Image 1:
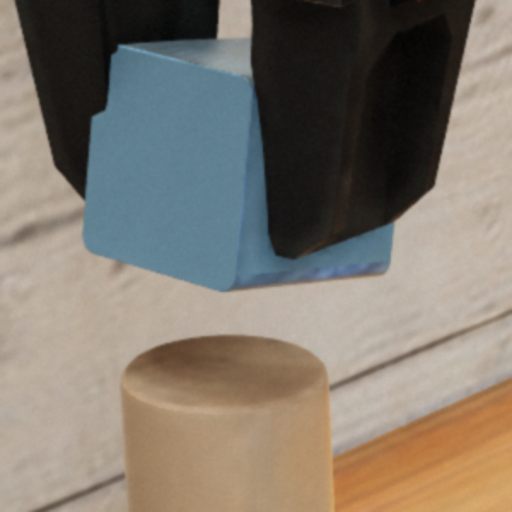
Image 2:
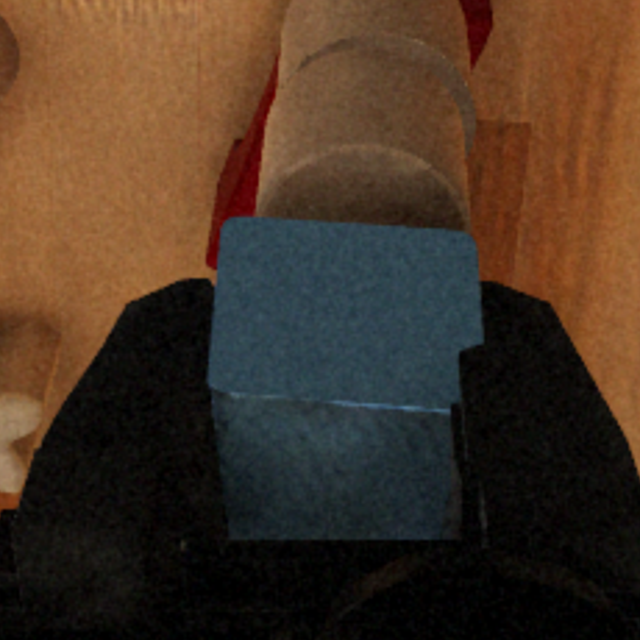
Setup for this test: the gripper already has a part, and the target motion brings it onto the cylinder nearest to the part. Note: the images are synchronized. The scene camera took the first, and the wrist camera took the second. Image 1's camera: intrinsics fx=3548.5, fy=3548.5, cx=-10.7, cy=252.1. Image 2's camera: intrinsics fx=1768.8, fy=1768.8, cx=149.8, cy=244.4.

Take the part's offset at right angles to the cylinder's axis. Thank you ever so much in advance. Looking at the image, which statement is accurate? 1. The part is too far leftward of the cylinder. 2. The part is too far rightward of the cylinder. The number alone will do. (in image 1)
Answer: 2

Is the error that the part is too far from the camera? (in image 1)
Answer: No

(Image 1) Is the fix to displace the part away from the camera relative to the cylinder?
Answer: Yes

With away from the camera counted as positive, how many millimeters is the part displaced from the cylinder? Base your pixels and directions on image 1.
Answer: -1.9 mm

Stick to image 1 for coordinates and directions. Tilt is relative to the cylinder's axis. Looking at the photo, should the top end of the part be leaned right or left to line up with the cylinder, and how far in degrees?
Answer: Left, 7°

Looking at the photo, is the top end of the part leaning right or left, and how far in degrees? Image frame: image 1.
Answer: Right, 7°

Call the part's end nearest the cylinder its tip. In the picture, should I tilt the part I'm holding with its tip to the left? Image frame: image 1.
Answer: No

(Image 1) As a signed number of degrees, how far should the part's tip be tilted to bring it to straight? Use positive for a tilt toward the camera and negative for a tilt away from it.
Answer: -9°

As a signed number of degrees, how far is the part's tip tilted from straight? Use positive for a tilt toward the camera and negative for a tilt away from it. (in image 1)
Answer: +9°

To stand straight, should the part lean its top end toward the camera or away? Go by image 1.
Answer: toward
